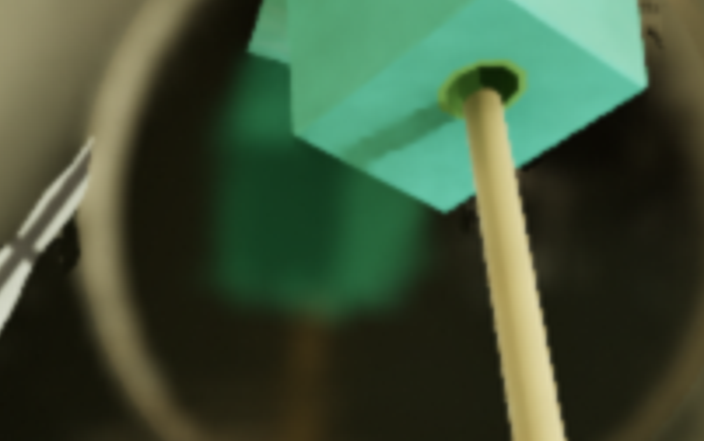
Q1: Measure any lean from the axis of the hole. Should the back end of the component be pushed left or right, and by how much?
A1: Left, 3°

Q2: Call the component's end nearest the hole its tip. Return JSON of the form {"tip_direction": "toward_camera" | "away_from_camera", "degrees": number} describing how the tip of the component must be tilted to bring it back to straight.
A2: {"tip_direction": "toward_camera", "degrees": 10}

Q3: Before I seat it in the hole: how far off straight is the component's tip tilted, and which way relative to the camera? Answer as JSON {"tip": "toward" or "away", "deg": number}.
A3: {"tip": "away", "deg": 10}
